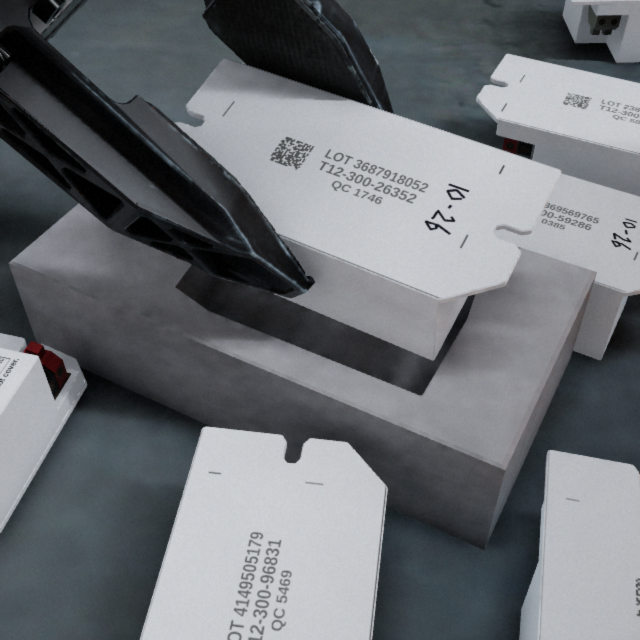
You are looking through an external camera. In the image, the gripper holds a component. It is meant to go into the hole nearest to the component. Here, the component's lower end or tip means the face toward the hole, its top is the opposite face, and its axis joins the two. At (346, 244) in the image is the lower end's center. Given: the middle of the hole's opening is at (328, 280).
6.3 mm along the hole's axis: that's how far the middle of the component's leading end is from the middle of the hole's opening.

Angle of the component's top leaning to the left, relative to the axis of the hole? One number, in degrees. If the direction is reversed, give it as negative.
3.7
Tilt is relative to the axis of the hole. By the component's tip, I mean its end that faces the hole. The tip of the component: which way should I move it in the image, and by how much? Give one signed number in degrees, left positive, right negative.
3.7°
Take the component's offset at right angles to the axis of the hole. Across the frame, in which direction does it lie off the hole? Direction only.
right
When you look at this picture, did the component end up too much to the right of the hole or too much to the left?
right
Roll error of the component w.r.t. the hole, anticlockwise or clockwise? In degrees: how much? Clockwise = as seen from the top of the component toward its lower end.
0.4 deg clockwise
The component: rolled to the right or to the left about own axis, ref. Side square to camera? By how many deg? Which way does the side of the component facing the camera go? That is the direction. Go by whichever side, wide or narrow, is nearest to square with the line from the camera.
31.1 deg left
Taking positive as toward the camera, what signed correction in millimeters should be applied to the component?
+6 mm
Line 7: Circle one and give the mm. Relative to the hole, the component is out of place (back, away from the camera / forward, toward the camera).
Back, away from the camera, 6 mm
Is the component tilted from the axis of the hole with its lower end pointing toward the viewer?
no
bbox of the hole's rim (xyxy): [158, 189, 495, 396]
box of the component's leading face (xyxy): [238, 146, 476, 361]
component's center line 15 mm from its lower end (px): (343, 205)
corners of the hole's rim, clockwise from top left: (255, 189), (495, 270), (421, 396), (158, 290)
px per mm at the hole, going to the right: 4.2
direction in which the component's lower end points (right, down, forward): [0.07, 0.51, 0.86]
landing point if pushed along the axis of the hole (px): (346, 264)
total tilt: 13.9 deg
